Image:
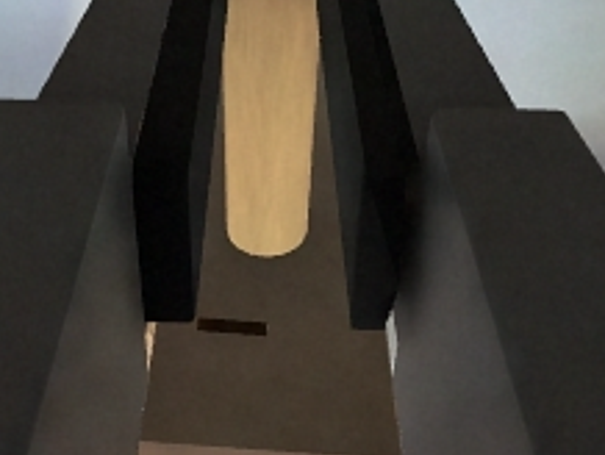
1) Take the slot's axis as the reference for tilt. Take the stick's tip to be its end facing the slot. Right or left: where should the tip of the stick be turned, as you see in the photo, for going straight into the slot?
left
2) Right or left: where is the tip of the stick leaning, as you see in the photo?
right
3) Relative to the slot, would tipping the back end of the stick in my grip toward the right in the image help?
Yes
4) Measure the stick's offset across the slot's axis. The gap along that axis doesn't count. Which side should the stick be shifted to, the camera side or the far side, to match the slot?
The far side, 4.8 mm.
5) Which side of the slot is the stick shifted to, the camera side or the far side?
The camera side, 4.8 mm.
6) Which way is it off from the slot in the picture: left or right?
Right
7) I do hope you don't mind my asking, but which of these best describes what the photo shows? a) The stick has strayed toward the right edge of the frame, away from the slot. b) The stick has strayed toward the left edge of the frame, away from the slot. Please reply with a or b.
a
